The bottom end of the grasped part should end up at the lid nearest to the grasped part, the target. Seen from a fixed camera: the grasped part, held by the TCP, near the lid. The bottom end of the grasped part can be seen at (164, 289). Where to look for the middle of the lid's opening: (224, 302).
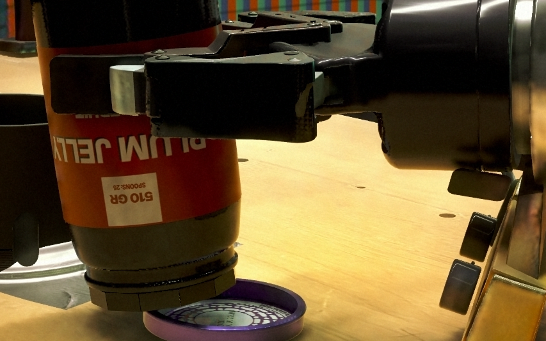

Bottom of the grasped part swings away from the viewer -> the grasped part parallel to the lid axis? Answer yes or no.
Yes
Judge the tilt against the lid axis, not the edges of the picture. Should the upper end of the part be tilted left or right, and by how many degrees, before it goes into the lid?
Right, 8.0 degrees
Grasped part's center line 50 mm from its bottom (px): (148, 168)
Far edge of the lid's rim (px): (223, 280)
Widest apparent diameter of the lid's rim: 147 px
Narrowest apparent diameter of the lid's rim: 47 px
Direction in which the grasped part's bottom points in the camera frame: [0.11, 0.97, 0.22]
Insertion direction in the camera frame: [-0.03, 0.97, 0.26]
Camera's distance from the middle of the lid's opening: 60.5 cm
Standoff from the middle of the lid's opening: 5.6 mm
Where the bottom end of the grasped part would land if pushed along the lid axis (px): (164, 302)
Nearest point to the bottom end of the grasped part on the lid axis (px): (224, 289)
